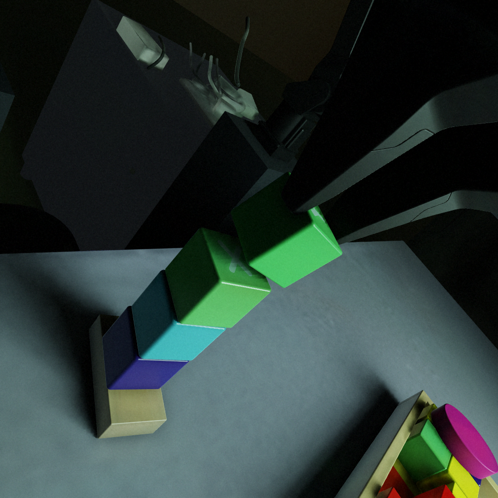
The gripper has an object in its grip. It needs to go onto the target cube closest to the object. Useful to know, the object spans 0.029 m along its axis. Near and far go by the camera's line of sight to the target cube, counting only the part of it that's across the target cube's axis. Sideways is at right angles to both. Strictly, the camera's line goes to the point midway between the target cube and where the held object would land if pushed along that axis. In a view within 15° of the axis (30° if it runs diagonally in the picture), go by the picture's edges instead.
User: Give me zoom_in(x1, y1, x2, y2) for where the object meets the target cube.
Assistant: zoom_in(150, 180, 320, 350)
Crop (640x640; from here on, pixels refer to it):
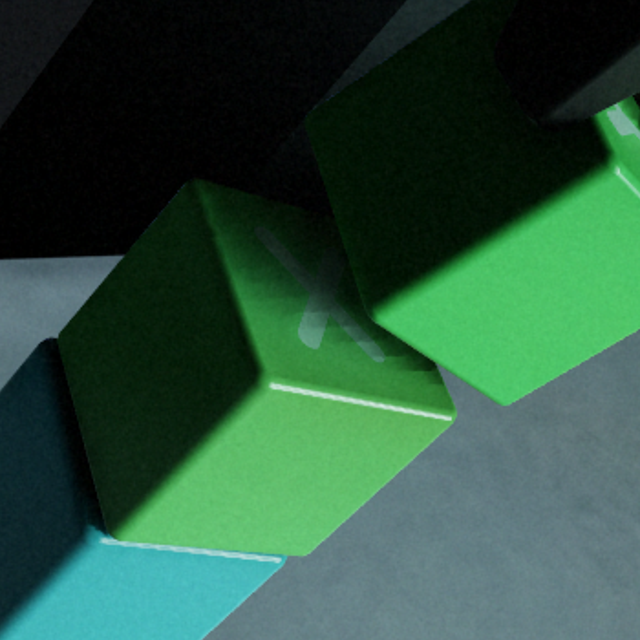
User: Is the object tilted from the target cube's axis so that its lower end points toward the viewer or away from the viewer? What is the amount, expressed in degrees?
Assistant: 10° toward
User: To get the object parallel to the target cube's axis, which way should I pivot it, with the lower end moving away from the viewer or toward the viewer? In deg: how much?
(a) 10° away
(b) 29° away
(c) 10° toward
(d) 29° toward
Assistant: a
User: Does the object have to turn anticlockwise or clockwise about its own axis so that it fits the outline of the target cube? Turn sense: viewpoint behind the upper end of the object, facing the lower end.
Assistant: anticlockwise
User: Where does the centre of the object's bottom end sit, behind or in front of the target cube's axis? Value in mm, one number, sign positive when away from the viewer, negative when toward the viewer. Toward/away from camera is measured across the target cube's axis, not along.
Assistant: 6
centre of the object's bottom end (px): (402, 264)
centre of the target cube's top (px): (327, 295)
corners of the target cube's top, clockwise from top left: (186, 169), (379, 226), (466, 420), (263, 382)
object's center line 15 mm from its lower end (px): (513, 194)
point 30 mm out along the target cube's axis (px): (506, 109)
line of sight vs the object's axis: 73°
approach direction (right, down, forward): [-0.61, 0.63, 0.47]
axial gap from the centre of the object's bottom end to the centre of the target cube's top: 6 mm
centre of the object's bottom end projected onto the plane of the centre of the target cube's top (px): (369, 298)
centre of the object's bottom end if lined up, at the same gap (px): (361, 261)
